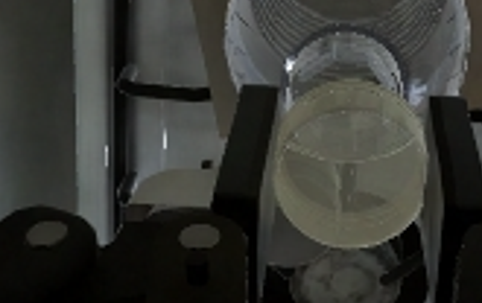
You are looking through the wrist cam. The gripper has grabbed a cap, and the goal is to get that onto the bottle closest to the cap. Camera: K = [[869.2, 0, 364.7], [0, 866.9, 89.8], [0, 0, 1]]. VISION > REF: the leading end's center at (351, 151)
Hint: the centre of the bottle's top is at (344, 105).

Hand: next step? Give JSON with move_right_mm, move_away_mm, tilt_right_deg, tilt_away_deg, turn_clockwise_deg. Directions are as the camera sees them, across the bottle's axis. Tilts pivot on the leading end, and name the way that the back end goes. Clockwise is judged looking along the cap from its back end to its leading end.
{"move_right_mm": -1.4, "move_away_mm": -0.1, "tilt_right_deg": -1, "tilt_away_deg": 1, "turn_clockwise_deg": 0}

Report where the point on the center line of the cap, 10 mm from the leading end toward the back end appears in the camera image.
(351, 173)

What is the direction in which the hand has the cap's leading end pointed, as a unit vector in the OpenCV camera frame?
[-0.02, -0.32, 0.95]

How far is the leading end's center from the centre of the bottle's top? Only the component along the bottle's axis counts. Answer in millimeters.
23 mm

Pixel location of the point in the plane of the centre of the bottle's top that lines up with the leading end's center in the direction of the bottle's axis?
(351, 106)
